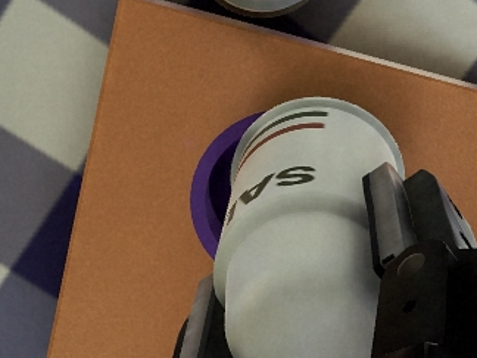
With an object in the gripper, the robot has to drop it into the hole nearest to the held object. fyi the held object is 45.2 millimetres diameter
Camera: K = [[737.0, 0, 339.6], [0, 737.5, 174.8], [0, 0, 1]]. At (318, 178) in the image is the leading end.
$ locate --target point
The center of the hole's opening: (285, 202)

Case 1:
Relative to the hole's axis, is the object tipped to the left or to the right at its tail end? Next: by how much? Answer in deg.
Left, 6.8°
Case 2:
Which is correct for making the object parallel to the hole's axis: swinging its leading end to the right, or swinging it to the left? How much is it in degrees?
Left, 6.8°
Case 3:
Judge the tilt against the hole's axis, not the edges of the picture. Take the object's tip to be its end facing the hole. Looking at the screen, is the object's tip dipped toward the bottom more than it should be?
No
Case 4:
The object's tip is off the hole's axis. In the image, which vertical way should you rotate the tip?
Down
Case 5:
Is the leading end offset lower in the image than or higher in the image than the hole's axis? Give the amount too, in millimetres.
Higher, 12.2 mm
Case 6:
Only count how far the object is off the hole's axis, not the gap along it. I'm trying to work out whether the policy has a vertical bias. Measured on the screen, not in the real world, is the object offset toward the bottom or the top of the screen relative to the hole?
Top
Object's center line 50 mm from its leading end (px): (310, 277)
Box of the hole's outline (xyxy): [205, 123, 363, 276]
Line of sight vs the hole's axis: 16.3°
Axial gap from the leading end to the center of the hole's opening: 20.7 mm
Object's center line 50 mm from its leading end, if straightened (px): (340, 240)
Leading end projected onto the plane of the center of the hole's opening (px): (311, 160)
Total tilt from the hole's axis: 11.5°
